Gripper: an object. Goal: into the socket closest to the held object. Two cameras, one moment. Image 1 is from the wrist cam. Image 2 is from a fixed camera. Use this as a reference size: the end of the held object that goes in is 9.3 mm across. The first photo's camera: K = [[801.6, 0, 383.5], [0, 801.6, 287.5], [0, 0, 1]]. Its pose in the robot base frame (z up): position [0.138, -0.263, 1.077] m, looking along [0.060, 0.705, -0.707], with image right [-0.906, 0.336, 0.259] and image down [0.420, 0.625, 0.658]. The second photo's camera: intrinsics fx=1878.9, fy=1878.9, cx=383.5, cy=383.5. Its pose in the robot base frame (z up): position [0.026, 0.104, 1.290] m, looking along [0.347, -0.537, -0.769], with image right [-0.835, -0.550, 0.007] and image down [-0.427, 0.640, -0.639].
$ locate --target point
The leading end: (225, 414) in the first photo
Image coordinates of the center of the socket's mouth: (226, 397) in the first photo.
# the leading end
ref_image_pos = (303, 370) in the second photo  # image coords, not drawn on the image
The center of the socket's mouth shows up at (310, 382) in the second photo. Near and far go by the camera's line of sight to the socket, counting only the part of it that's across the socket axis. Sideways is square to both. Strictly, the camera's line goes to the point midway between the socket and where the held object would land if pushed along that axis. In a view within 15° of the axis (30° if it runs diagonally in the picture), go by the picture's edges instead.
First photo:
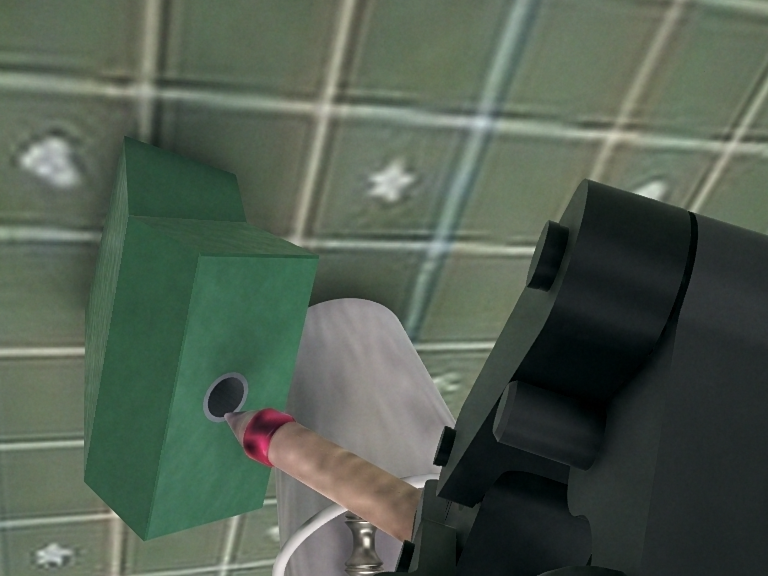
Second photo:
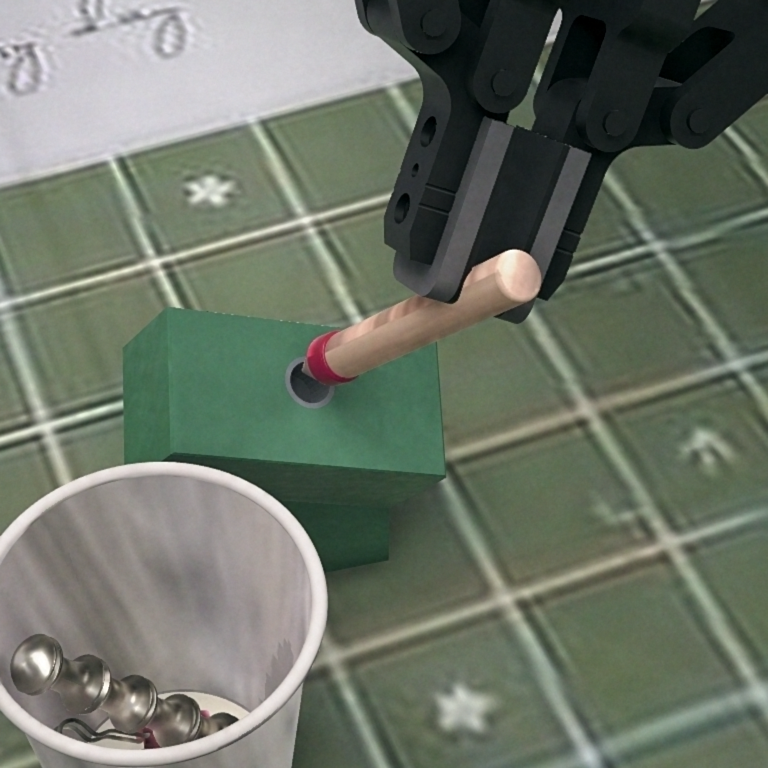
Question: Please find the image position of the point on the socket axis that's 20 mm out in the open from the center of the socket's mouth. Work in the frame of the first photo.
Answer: (278, 434)
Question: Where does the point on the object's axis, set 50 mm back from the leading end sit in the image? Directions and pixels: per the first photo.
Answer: (393, 507)
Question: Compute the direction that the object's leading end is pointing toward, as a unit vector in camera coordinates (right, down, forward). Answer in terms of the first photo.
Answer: [-0.79, -0.29, 0.55]
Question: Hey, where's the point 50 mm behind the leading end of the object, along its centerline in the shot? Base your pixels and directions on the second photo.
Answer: (411, 323)
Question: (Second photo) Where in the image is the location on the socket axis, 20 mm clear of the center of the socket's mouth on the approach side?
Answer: (347, 355)
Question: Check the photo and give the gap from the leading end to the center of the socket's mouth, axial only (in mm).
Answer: 3.0 mm
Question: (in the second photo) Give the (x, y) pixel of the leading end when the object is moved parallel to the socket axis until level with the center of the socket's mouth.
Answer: (298, 374)
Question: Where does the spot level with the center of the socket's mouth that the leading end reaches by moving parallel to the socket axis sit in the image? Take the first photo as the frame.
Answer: (218, 409)
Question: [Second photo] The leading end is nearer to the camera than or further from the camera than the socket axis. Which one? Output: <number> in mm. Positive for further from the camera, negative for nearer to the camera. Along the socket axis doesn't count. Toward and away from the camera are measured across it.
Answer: -1.4
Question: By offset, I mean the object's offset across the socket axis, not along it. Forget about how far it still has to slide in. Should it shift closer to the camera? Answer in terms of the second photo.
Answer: No
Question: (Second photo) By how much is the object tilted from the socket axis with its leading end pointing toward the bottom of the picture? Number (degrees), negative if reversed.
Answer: -6
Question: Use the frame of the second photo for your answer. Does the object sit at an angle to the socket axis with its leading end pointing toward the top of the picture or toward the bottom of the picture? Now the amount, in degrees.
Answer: up, 6°
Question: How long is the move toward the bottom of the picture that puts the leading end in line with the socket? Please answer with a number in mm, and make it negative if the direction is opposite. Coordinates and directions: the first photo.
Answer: -3.4
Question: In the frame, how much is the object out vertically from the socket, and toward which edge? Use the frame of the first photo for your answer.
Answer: 3.4 mm, toward the bottom edge
